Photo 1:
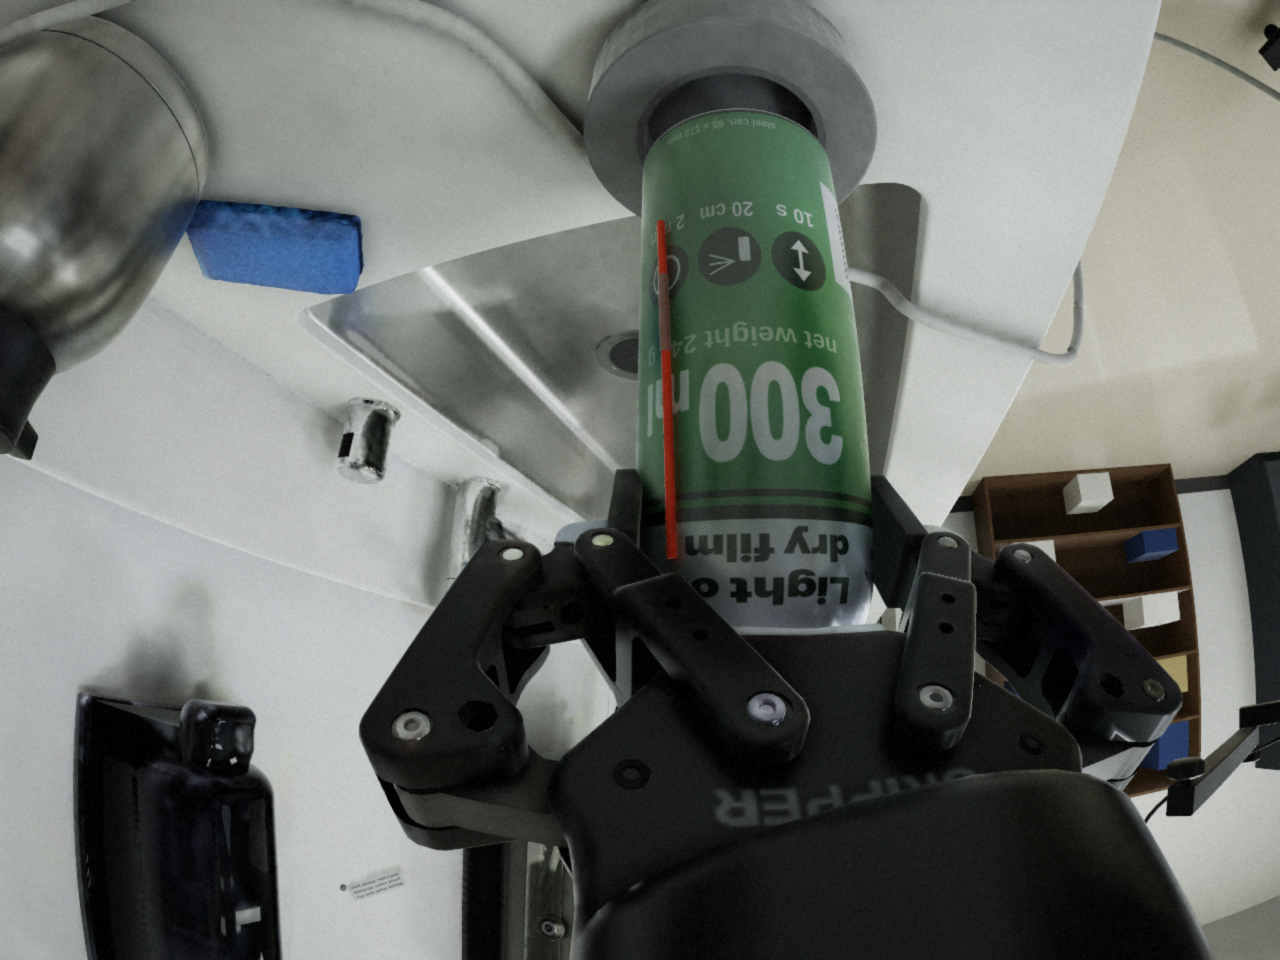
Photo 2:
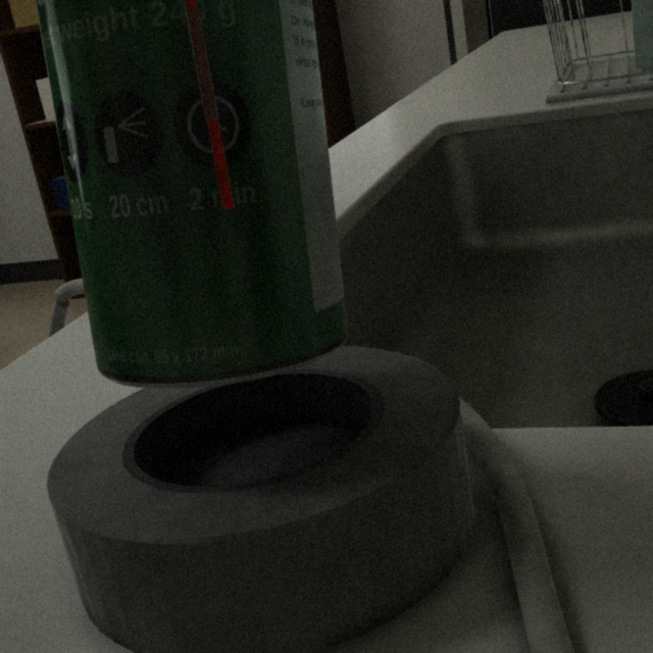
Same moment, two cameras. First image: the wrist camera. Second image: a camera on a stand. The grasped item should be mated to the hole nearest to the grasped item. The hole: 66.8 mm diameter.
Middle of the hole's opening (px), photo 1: [731, 144]
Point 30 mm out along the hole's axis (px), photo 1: [735, 194]
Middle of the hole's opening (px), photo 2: [253, 423]
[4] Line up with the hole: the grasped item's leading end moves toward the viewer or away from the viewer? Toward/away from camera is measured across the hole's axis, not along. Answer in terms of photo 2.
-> Away
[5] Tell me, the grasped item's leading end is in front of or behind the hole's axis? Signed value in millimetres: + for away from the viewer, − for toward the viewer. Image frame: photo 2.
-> -3.6
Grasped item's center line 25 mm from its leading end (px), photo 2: [212, 263]
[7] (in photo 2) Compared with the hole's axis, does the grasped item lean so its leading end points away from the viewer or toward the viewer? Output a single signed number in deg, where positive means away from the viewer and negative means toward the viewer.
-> -7
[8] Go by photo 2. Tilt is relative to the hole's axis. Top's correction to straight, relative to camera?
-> 7° toward the camera.
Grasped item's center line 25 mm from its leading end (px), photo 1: [740, 224]
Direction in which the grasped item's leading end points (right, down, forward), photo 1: [0.02, -0.98, 0.21]
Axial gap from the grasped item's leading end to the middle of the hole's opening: 22.3 mm
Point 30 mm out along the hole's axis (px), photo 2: [231, 322]
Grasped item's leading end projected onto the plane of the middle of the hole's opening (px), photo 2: [242, 431]
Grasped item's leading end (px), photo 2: [225, 356]
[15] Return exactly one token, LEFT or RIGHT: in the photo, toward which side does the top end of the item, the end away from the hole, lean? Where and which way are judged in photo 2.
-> RIGHT
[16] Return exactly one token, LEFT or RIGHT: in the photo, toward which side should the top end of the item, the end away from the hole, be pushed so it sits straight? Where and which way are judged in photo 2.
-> LEFT
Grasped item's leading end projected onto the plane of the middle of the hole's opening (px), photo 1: [732, 134]
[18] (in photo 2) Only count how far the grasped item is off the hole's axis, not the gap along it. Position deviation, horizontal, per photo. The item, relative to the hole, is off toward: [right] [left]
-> Left
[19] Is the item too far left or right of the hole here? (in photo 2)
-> left
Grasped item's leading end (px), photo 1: [736, 170]
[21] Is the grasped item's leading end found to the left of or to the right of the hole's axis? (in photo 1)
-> Right
